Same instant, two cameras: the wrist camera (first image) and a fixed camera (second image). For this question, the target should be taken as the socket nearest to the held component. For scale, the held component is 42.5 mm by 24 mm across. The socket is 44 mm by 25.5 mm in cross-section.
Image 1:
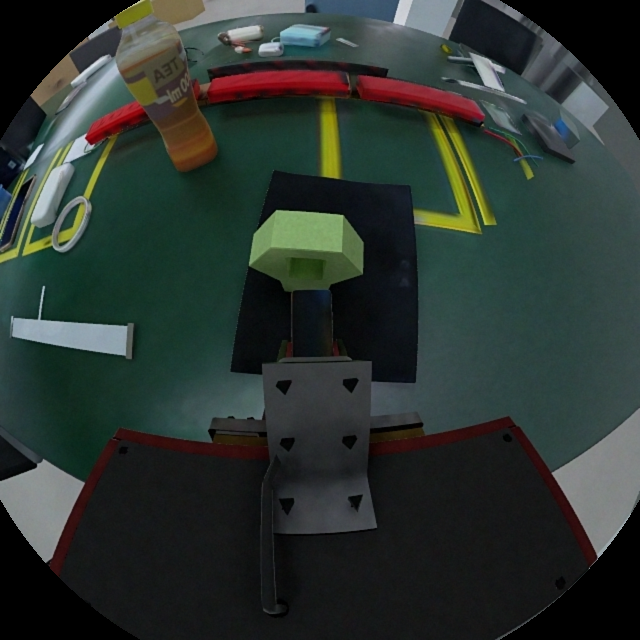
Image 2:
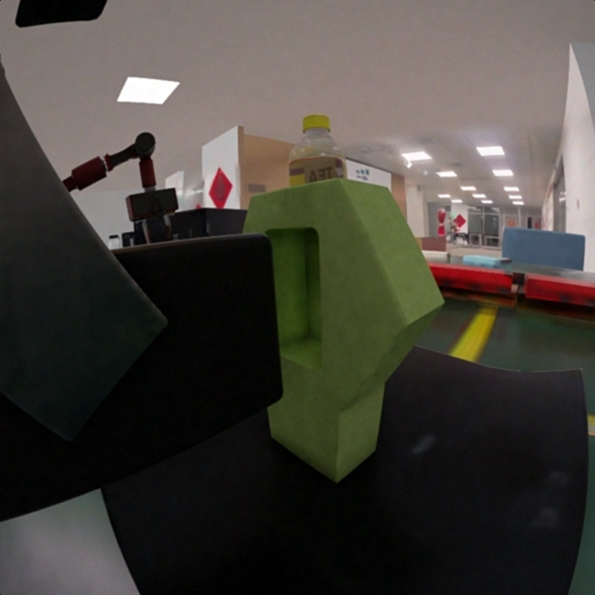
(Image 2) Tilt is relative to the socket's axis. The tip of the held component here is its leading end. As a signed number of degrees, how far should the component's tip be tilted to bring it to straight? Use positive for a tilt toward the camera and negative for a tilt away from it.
+5°

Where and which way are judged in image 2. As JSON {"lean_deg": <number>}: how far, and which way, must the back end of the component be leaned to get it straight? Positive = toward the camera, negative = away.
{"lean_deg": -5}

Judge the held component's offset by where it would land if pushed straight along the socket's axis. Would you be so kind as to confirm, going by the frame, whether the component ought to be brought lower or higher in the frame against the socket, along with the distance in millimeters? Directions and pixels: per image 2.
Higher, 1.8 mm

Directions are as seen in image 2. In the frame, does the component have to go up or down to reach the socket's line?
It has to go up in the frame.

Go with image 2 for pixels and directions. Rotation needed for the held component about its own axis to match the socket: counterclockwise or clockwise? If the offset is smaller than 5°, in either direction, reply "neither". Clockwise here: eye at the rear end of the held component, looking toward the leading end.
neither

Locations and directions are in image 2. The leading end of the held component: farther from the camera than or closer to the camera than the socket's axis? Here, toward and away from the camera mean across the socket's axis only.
closer

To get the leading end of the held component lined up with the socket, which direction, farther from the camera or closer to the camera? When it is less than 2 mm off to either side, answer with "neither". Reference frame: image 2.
farther

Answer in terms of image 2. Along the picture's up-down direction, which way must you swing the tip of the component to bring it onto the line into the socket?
Downward

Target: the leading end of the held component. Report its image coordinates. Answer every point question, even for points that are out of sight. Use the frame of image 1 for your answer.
(310, 296)

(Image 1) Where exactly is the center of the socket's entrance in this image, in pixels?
(305, 269)

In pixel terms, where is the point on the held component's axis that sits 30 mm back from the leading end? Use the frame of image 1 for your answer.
(311, 341)

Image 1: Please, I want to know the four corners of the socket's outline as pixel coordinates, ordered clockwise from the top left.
(284, 256), (327, 259), (322, 280), (289, 277)

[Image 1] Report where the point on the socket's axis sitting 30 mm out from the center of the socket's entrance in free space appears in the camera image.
(302, 313)

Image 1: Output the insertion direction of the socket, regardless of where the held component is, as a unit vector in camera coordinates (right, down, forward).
[0.06, -0.99, 0.13]

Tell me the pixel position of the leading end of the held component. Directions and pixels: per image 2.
(251, 315)

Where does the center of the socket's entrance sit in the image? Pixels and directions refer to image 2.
(291, 298)

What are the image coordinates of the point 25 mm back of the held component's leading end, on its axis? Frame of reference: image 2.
(163, 342)

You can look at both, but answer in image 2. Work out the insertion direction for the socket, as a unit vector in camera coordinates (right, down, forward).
[0.74, -0.19, 0.64]

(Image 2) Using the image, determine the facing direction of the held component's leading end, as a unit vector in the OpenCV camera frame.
[0.68, -0.20, 0.70]

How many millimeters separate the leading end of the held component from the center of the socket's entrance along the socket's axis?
18.1 mm

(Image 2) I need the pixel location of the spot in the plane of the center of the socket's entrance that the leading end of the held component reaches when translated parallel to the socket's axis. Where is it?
(302, 301)

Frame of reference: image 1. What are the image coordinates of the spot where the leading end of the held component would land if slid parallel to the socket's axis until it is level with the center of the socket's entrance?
(312, 270)
